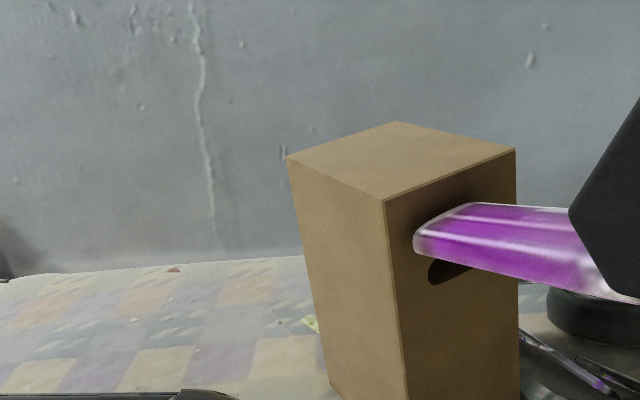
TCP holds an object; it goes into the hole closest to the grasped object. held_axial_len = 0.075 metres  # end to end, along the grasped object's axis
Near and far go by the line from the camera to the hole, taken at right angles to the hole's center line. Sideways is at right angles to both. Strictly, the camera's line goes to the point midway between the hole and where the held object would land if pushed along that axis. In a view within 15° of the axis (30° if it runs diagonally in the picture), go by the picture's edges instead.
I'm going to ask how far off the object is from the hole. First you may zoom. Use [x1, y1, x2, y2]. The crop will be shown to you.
[300, 60, 640, 400]
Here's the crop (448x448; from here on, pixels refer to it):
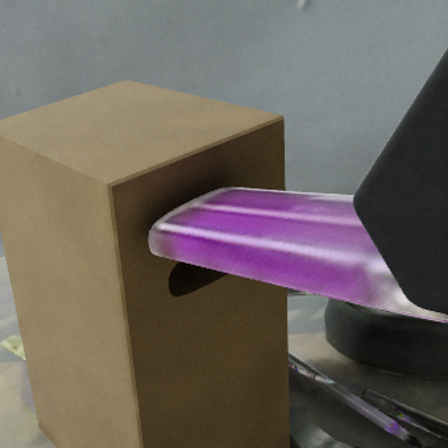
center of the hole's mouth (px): [215, 260]
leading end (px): [193, 219]
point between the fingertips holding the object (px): [444, 216]
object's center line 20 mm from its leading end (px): [278, 231]
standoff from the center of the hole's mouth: 3.7 mm
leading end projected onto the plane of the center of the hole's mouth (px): [180, 213]
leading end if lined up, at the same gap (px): [228, 267]

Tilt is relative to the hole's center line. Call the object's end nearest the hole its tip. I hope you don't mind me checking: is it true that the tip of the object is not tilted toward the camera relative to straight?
Yes

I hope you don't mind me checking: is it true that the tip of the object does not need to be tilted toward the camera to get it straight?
No

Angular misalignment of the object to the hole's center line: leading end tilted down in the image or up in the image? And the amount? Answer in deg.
11 degrees down

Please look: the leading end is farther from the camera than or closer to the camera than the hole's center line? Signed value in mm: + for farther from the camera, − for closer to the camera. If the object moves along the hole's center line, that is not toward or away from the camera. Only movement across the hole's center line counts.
-14.9

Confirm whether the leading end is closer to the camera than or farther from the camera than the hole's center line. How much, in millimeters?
14.9 mm closer
